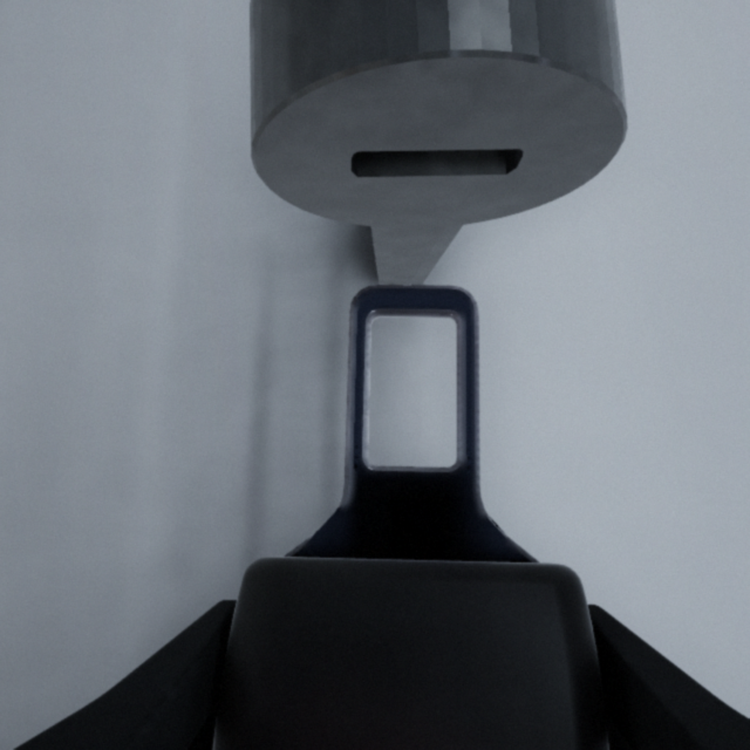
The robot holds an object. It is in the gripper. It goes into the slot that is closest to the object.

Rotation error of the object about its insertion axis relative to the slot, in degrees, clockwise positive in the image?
-5
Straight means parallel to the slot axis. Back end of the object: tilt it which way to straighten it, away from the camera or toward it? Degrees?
Away from the camera, 3°
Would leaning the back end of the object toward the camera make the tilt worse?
Yes
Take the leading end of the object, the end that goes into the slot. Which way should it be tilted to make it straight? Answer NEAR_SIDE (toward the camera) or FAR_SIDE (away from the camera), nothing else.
NEAR_SIDE
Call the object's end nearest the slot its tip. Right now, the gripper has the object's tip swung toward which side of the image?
Right
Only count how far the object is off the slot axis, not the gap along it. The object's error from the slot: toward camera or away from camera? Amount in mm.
Away from camera, 5.9 mm.
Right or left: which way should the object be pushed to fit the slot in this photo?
It should be pushed to the right.
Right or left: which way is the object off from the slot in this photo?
It's off to the left.
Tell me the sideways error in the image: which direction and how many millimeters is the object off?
Left, 4.3 mm
